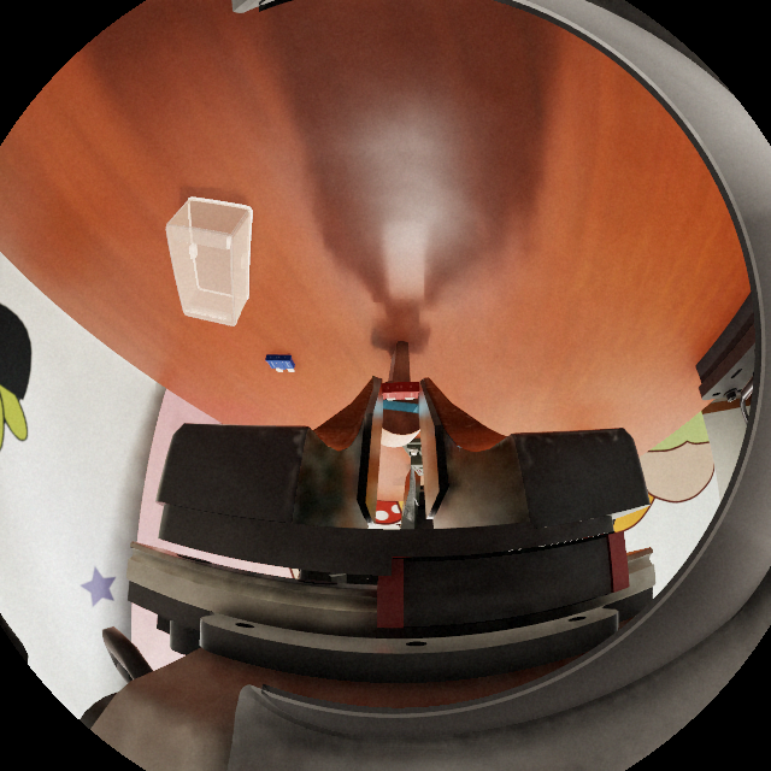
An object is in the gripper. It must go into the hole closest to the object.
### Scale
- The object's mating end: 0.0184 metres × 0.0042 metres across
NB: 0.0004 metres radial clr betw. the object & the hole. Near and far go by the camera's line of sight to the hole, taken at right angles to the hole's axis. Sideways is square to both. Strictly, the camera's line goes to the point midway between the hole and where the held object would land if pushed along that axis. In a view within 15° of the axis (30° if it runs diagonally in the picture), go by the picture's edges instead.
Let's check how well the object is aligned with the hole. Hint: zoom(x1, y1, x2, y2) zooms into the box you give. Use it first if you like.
zoom(330, 330, 460, 460)
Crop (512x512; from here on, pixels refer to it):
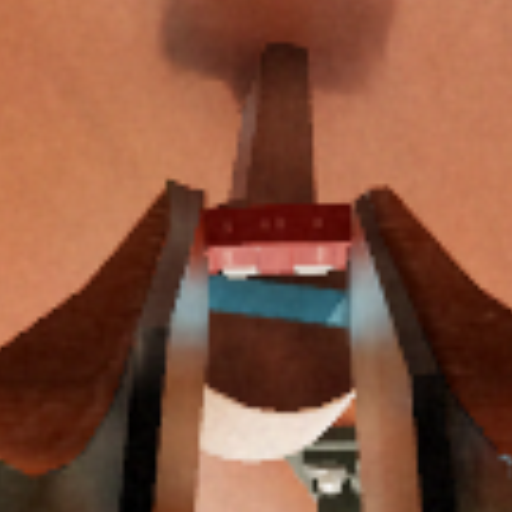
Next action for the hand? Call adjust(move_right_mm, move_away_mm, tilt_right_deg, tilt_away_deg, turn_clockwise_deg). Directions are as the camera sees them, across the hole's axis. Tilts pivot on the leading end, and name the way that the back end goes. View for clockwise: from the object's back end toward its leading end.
adjust(1.8, -3.0, 9, 13, 5)
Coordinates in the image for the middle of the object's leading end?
(276, 272)
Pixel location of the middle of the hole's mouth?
(276, 300)
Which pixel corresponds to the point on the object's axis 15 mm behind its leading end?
(273, 236)
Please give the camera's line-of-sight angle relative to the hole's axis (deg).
27 degrees
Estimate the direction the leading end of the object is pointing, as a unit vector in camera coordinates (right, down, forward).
[0.07, 0.34, 0.94]
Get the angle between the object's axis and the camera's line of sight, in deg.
17 degrees
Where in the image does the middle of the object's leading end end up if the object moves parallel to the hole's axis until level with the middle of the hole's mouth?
(274, 277)
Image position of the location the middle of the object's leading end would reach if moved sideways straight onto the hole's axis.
(279, 295)
